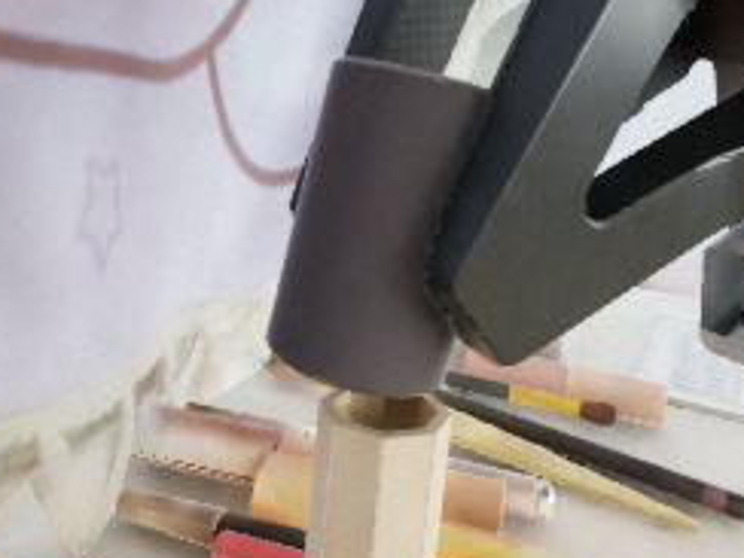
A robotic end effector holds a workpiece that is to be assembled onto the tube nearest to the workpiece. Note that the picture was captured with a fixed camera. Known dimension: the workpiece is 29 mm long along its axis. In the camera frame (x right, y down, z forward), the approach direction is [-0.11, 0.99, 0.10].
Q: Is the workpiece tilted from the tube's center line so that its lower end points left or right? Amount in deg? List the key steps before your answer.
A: Lower end at (354, 360)
20 mm back along its center line: (403, 168)
If it were straight, that would be at (374, 164)
The difference has a component of 28.5 px right
At about 10.13 px/mm, that's 28.5 / 10.13 = 2.8 mm
Its rear end leans asin(2.8 / 20) = 8° that way, so its lower end points left
Answer: 8° left
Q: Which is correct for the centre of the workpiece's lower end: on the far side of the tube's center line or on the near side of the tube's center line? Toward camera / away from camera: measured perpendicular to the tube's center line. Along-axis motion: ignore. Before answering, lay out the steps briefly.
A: Lower end at (354, 360), tube at (386, 407)
Gap along the axis ≈ 6.1 mm
Pushed straight on, it lands at (348, 417)
Its miss has a component of 14.1 px to the near side
Scale that way ≈ 4.14 px/mm
Offset = 14.1 / 4.14 = 3.4 mm
Answer: Near side
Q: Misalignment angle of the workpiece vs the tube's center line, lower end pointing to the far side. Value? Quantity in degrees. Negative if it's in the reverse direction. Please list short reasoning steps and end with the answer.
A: If it were straight, the workpiece would be seen about 70° from end-on
It's seen about 71° from end-on
Its rear end leans 71 - 70 = 1° to the far side, so its lower end points to the near side
Answer: -1
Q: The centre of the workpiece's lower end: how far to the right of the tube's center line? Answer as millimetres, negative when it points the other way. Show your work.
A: Lower end at (354, 360), tube at (386, 407)
Gap along the axis ≈ 6.1 mm
Pushed straight on, it lands at (348, 417)
Its miss has a component of 36.0 px left
Scale that way ≈ 9.56 px/mm
Offset = 36.0 / 9.56 = 3.8 mm
Answer: -3.8
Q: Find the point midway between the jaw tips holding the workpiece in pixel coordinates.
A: (387, 284)
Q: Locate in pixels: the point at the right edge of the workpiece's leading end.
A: (443, 381)
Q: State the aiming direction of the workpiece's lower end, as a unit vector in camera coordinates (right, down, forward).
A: [-0.24, 0.97, 0.07]
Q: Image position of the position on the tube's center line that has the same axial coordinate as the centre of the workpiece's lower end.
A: (392, 352)
